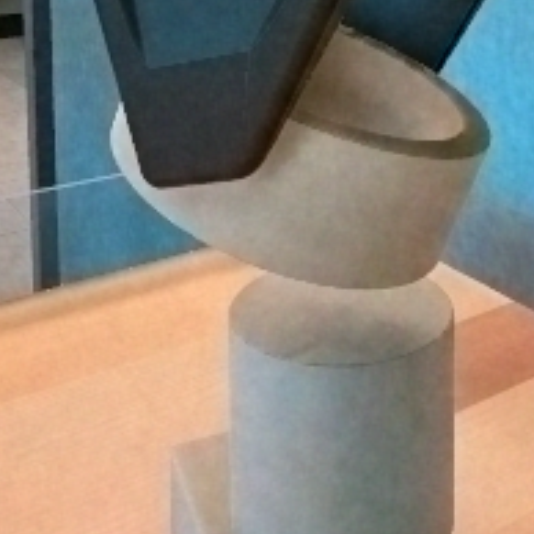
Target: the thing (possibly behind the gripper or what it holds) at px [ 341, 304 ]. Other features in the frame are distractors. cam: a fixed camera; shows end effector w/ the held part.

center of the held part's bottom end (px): [279, 181]
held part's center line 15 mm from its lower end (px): [326, 65]
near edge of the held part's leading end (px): [265, 273]
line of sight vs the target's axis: 64 deg
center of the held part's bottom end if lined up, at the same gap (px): [339, 155]
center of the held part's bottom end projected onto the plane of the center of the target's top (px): [282, 342]
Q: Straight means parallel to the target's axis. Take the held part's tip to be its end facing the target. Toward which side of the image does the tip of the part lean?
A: Left
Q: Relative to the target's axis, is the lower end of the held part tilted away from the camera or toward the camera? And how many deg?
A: away, 6 deg
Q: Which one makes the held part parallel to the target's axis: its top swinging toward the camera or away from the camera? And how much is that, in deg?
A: away, 6 deg
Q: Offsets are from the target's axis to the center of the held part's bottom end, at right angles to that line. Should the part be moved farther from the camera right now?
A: Yes
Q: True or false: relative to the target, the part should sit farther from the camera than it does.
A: True
